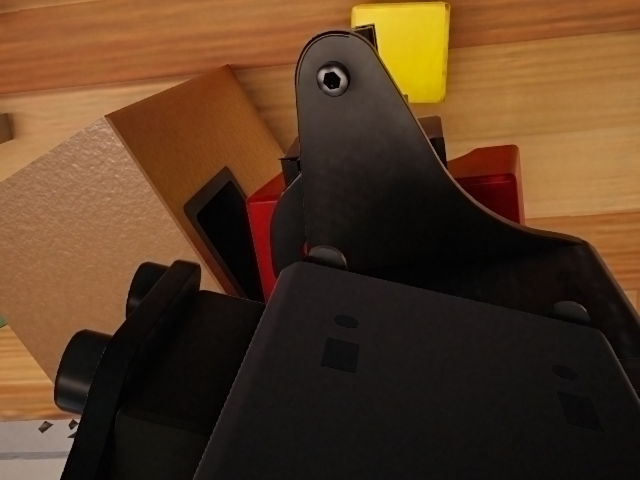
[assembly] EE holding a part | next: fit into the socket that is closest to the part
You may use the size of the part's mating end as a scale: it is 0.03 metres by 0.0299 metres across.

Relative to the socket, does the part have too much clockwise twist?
Yes.
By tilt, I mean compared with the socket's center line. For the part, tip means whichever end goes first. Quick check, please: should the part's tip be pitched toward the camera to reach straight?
Yes
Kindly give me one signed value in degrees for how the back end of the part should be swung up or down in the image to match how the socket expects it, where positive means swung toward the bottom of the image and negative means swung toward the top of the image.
-23°
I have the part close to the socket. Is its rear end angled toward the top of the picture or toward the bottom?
Bottom
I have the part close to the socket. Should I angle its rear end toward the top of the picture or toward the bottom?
Top
